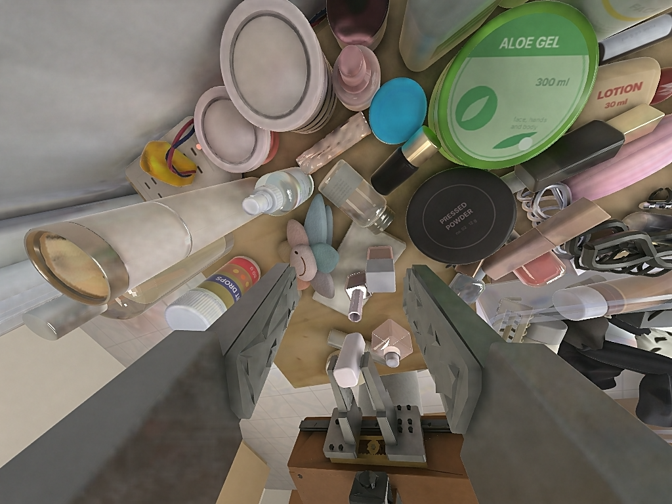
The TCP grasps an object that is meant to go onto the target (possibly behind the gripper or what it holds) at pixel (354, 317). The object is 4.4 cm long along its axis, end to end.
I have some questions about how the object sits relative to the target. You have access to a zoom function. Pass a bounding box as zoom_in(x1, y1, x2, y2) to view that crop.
zoom_in(320, 310, 440, 430)
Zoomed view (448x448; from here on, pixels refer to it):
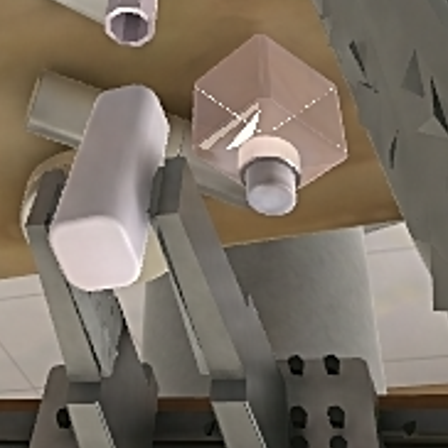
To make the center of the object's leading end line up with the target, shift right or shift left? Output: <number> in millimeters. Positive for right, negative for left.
-3.5
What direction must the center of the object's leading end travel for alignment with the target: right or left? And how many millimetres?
left, 3.5 mm
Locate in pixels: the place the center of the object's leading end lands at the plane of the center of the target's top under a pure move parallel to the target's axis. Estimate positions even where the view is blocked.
(142, 25)
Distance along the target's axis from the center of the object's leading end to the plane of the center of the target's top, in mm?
31.2 mm
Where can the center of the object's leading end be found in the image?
(131, 116)
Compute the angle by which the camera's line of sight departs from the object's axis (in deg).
36°
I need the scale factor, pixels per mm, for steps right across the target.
3.7
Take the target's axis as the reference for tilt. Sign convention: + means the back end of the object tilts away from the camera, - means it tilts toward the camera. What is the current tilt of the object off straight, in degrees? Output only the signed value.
-13
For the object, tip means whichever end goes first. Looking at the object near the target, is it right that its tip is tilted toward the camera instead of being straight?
No
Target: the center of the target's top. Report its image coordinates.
(129, 27)
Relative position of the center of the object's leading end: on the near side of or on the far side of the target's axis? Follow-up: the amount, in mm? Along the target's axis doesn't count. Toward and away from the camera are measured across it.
near side, 1.3 mm
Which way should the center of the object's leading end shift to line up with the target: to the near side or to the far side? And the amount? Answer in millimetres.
far side, 1.3 mm
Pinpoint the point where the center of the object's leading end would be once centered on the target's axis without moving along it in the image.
(116, 117)
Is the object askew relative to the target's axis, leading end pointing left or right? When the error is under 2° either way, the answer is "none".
right
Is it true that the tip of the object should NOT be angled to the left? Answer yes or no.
no
